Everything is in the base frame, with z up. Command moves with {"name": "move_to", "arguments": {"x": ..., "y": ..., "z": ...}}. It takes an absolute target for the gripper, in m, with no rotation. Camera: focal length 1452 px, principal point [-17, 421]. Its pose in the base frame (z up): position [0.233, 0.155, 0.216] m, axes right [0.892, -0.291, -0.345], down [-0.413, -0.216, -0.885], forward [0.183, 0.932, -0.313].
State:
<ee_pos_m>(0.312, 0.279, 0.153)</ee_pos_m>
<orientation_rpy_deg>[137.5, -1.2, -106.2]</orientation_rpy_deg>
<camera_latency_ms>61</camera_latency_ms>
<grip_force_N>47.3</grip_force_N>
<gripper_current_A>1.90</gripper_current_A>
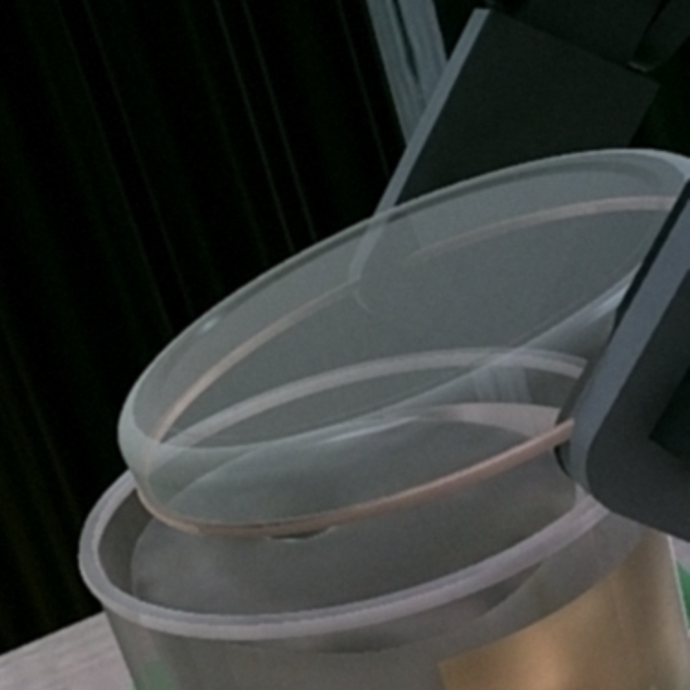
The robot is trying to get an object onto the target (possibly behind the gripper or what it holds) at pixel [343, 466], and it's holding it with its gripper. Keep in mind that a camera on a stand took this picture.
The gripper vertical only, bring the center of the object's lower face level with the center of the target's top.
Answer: {"name": "move_to", "arguments": {"x": 0.312, "y": 0.279, "z": 0.144}}
